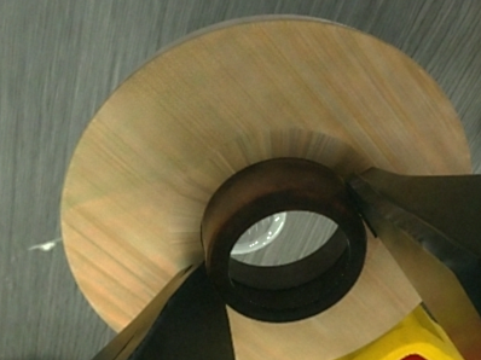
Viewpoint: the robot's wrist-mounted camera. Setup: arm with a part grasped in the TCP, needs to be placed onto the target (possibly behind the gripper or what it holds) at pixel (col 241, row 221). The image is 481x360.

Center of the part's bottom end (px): (275,206)
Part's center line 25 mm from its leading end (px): (289,258)
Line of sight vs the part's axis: 34°
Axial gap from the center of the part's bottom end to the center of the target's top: 11.1 mm
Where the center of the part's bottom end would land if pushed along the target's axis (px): (269,185)
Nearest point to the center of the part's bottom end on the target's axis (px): (245,244)

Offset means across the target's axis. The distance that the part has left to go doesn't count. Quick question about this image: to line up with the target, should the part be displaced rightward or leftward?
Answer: It should be displaced leftward.

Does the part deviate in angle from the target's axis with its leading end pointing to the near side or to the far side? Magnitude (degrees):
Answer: Far side, 8°

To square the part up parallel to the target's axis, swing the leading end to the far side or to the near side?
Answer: Near side

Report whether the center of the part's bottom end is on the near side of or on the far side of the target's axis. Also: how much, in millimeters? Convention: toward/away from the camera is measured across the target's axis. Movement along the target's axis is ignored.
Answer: Near side, 13.3 mm

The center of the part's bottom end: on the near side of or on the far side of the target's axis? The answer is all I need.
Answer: Near side

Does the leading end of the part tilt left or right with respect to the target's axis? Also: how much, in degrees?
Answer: Right, 1°
